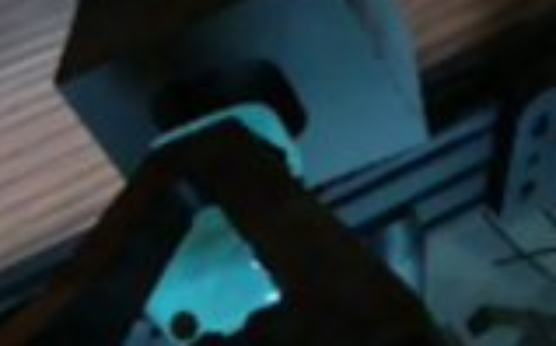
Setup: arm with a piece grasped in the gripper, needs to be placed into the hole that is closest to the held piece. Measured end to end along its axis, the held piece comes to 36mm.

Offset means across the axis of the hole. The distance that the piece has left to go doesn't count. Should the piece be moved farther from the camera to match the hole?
No
